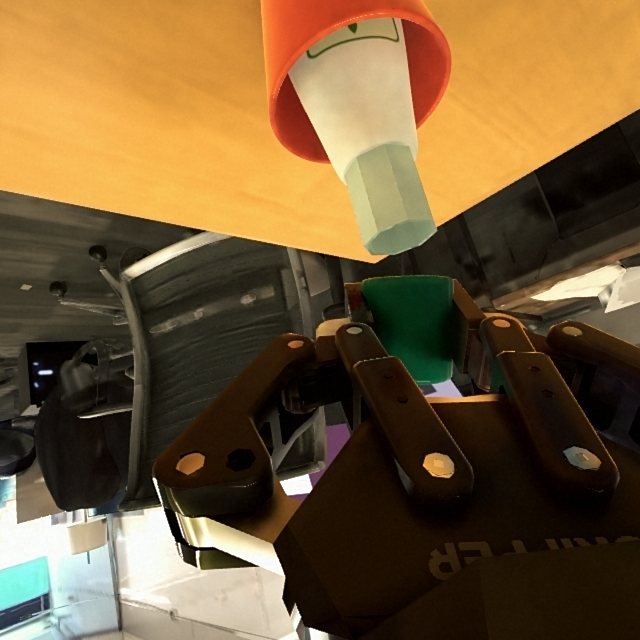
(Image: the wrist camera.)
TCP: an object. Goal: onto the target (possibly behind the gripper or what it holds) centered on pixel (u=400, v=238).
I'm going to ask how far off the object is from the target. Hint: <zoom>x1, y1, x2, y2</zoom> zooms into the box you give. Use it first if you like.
<zoom>290, 170, 490, 370</zoom>
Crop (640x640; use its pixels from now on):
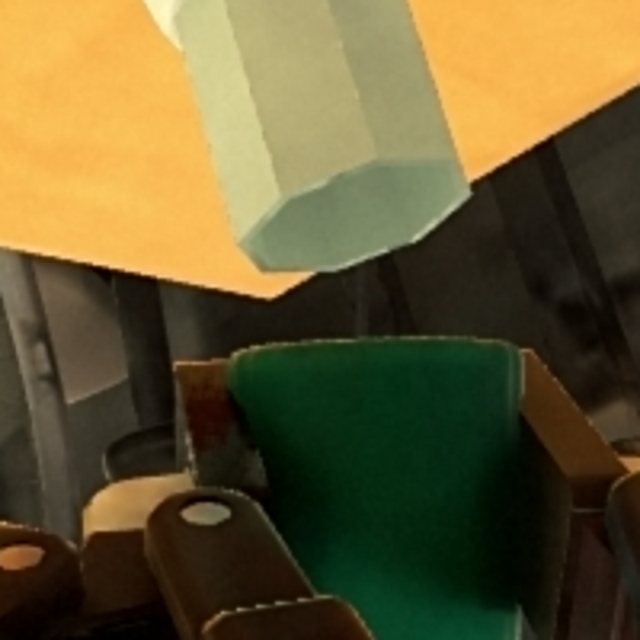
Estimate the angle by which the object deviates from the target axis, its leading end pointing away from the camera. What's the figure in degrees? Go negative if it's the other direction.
-14
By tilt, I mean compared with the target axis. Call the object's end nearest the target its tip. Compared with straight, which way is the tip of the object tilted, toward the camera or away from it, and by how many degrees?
Toward the camera, 14°
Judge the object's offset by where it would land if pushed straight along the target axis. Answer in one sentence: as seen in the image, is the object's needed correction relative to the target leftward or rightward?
Its needed correction is rightward.
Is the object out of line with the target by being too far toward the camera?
No
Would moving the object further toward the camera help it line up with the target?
Yes
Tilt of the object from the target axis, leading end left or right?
right
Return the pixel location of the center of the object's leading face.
(371,347)
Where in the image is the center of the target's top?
(354,220)
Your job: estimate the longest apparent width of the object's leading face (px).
296 px
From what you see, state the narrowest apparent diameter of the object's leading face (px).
20 px
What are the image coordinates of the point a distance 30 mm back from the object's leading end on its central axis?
(374,597)
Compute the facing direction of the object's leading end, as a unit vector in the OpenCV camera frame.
[-0.02, -1.00, -0.03]
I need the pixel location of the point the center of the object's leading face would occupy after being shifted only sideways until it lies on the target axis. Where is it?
(389,333)
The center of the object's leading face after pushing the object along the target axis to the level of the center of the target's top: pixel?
(337,236)
